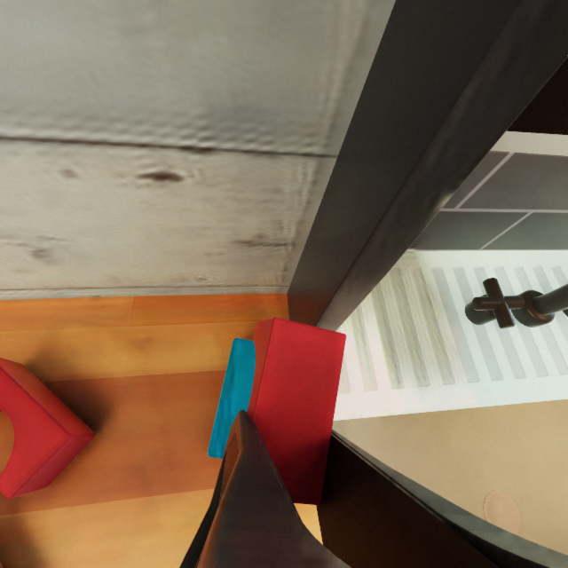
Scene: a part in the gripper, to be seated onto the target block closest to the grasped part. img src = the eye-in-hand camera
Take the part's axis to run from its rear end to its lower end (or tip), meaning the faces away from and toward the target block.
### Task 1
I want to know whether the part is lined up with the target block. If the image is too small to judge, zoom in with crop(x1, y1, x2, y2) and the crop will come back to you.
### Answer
crop(110, 270, 380, 540)
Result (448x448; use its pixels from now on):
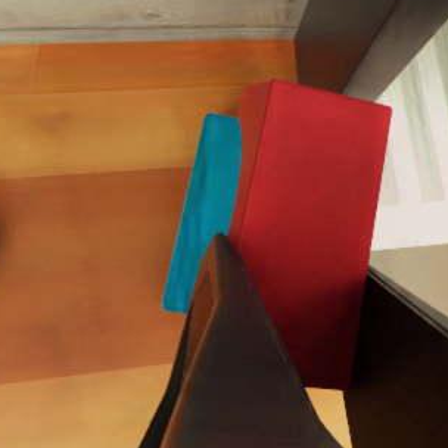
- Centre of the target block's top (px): (233, 211)
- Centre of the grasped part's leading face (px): (273, 208)
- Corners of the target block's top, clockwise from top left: (205, 111), (295, 128), (266, 327), (159, 309)
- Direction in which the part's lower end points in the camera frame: [-0.30, 0.16, 0.94]
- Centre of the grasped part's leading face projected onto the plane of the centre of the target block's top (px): (265, 215)
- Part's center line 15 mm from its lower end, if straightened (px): (280, 202)
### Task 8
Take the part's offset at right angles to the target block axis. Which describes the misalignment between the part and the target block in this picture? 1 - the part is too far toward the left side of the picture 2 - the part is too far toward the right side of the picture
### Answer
2
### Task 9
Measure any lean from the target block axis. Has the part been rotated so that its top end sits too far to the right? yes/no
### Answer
yes
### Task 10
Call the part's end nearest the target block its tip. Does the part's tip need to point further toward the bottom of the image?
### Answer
Yes
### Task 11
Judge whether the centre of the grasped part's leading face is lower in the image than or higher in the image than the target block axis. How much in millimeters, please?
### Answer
1.1 mm lower
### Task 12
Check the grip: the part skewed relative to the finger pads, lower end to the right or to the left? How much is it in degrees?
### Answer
0°
